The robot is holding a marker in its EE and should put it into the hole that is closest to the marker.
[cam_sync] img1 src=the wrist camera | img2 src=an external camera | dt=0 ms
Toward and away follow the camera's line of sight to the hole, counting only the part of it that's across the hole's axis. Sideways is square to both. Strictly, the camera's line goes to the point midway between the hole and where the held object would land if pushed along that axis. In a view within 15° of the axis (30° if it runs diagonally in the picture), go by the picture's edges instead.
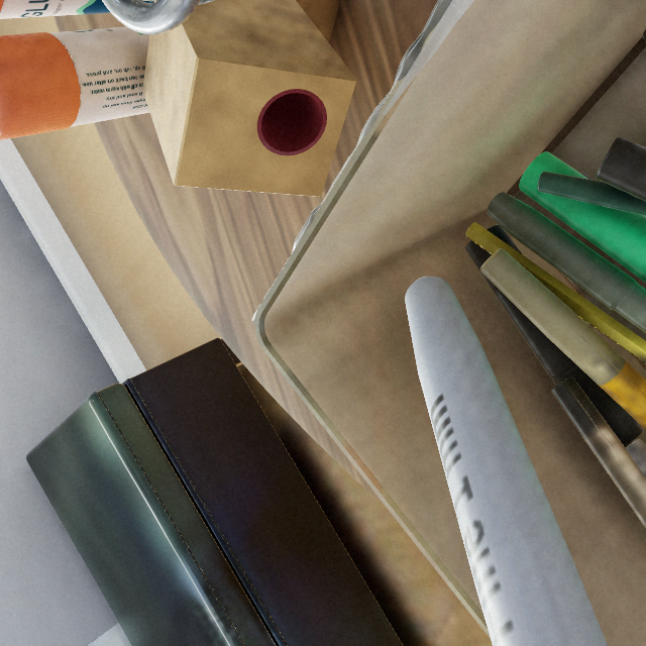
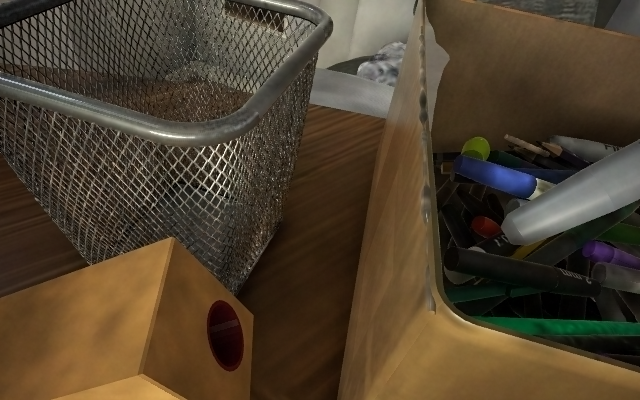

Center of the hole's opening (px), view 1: [292, 123]
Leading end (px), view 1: [425, 287]
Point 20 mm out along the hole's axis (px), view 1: [315, 163]
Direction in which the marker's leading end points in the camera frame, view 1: [-0.09, -0.60, 0.80]
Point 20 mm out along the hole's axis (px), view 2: [295, 314]
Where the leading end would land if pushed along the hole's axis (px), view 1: [306, 101]
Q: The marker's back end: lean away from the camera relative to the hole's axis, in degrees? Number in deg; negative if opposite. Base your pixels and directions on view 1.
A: -11
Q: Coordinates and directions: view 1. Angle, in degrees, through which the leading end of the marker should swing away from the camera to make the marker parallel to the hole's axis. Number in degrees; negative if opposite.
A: -11
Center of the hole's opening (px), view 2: [226, 334]
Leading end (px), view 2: [505, 235]
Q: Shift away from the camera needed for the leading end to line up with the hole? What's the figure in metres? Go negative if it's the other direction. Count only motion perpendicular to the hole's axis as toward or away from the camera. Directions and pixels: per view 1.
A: 0.003
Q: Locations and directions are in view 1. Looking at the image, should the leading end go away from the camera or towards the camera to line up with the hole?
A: Away
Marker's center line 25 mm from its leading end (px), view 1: [456, 375]
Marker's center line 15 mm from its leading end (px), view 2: [567, 205]
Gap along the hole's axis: 0.075 m
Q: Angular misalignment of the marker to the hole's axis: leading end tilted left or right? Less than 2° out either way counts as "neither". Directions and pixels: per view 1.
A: Right
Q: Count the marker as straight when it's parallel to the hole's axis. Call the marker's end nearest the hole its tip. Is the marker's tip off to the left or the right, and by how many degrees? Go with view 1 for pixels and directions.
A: The right, 8°
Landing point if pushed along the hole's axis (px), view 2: [232, 317]
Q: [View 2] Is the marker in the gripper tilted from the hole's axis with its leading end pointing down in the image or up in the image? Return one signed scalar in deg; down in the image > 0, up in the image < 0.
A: 10
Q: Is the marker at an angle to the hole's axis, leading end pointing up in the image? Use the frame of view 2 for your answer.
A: No
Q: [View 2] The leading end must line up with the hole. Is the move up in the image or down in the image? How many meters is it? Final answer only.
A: 0.004 m down
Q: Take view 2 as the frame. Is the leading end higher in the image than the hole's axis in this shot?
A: Yes
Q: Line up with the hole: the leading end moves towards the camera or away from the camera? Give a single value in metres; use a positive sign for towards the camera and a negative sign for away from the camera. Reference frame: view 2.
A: 0.005
